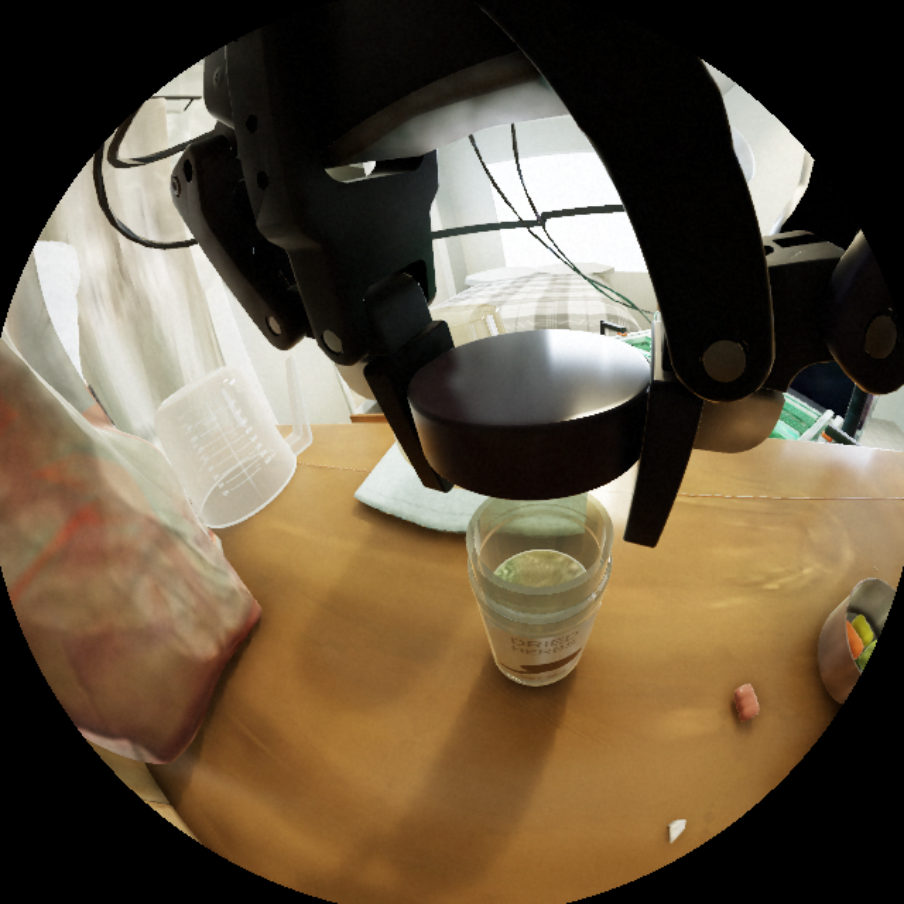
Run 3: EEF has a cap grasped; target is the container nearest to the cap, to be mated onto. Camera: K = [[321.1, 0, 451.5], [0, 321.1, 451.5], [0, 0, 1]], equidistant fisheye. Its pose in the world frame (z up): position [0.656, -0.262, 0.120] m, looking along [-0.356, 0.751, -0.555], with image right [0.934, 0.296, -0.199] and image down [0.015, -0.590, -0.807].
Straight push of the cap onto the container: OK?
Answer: Yes. It's lined up and straight, so guide it straight on.
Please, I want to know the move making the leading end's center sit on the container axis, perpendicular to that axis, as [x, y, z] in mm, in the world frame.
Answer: [0.1, 0.1, 0.0]
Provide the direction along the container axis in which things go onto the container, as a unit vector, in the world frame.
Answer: [0.00, 0.00, -1.00]
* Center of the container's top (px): [539, 529]
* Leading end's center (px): [534, 420]
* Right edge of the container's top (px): [613, 525]
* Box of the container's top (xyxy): [465, 480, 614, 595]
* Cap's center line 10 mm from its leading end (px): [530, 372]
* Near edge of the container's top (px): [539, 595]
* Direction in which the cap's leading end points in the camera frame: [0.20, 0.80, 0.56]
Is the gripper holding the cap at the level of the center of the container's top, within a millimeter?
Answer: No
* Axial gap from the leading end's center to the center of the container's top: 32.1 mm
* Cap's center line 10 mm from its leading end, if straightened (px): [530, 372]
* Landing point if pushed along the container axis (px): [539, 529]
